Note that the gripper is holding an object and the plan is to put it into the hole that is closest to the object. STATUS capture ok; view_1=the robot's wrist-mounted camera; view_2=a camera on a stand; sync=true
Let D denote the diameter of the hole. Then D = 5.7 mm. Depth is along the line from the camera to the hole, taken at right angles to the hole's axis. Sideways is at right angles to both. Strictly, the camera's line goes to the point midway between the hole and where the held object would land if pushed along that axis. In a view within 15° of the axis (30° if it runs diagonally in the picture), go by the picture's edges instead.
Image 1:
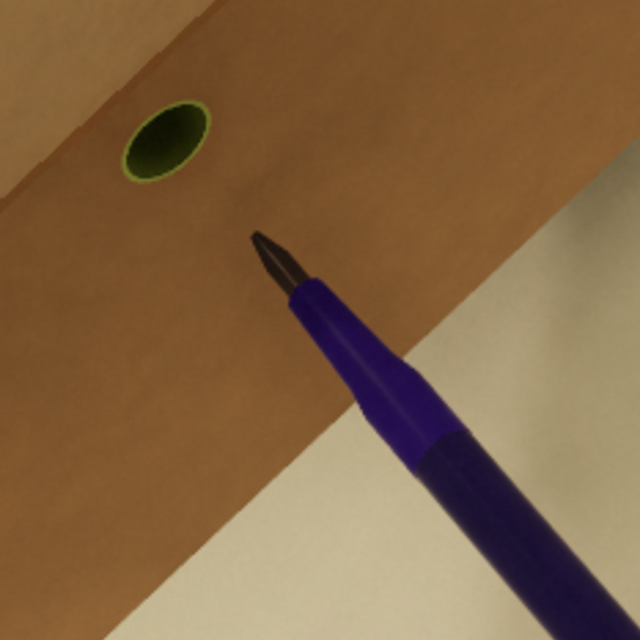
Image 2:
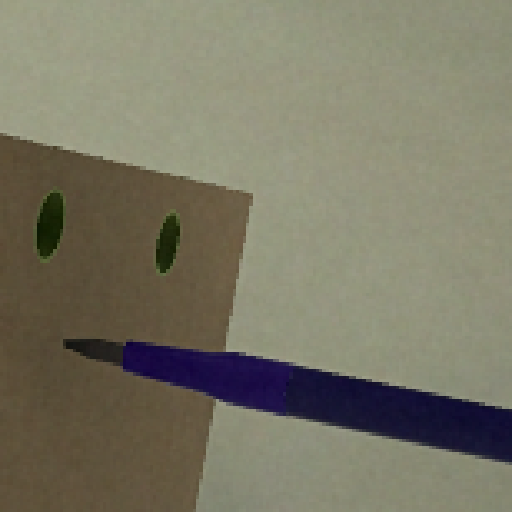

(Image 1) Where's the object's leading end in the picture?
(255, 235)
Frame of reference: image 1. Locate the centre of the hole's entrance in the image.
(166, 141)
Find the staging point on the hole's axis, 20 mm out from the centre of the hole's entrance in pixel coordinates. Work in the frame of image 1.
(360, 371)
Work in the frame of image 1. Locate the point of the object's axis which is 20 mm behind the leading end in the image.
(449, 462)
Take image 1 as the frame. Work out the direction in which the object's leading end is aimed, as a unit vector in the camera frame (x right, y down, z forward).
[-0.55, -0.55, 0.63]
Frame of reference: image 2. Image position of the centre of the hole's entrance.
(50, 224)
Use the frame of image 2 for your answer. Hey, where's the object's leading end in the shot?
(65, 343)
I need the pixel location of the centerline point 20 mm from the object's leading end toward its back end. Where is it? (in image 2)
(299, 392)
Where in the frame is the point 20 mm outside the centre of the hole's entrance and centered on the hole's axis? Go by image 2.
(279, 271)
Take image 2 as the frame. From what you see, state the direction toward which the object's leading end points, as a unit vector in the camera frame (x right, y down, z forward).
[-0.87, -0.13, 0.47]
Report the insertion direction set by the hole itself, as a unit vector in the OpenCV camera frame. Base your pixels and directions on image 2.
[-0.87, -0.14, 0.48]
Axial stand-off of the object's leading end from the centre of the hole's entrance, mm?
3.3 mm
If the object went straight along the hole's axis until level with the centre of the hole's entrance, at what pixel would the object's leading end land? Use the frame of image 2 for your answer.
(28, 334)
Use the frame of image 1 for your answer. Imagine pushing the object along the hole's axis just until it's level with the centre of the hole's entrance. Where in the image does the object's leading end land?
(225, 200)
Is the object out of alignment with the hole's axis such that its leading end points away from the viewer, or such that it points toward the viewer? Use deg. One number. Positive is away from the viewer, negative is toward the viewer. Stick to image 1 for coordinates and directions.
0.9
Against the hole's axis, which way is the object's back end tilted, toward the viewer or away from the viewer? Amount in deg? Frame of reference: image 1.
0.9 degrees toward
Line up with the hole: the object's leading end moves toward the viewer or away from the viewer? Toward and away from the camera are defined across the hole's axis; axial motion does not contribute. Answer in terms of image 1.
Toward
